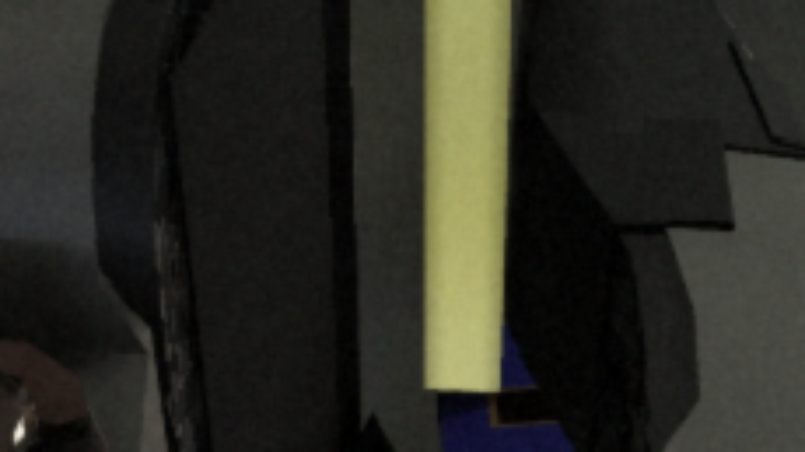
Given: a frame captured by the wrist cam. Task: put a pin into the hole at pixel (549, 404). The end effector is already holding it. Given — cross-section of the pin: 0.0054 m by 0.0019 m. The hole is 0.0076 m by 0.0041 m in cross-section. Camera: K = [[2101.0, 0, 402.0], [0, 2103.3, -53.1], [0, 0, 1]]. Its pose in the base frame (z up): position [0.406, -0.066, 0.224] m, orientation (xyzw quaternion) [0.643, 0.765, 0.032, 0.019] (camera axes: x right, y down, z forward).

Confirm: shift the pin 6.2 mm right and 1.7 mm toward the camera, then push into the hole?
Not yet. Swing the pin's back end 3° left and 13° away from the camera, pivoting on its leading end. Twist it 5° counterclockwise, as seen from its back end. Then make that move, and push it straight in.

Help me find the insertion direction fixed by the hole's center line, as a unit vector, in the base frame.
[0.93, 0.22, -0.30]

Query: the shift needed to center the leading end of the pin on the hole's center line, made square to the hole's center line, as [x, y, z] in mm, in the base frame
[-0.8, 6.1, 1.9]

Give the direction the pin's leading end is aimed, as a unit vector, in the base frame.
[0.84, 0.16, -0.51]

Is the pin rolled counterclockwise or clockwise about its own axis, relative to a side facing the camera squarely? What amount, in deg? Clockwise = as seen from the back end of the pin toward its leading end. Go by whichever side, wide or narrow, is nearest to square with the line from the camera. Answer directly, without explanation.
1° clockwise

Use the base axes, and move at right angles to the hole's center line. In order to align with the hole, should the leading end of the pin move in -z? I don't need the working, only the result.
No

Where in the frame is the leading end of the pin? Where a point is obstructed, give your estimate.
(463, 380)

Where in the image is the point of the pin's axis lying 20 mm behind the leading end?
(466, 171)

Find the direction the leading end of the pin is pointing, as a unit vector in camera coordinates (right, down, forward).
[0.01, 0.82, 0.57]

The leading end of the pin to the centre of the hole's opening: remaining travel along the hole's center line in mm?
1.1 mm

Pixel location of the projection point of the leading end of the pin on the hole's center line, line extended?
(548, 391)

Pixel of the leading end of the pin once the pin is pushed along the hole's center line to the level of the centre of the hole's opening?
(463, 393)
